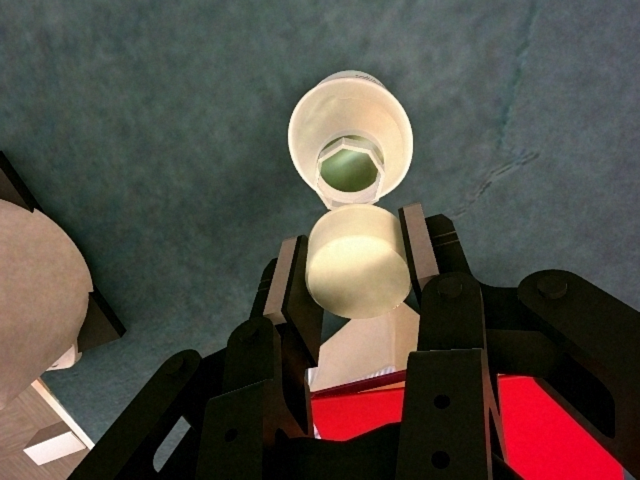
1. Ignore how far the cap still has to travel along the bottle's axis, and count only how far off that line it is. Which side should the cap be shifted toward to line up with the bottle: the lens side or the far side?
the lens side

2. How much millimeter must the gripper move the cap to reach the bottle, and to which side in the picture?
3.2 mm to the left

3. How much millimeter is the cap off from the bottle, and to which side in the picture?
3.2 mm to the right

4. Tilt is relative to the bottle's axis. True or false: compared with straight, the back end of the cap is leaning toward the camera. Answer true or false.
false

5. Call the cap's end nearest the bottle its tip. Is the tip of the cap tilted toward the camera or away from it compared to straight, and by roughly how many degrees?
Toward the camera, 10°
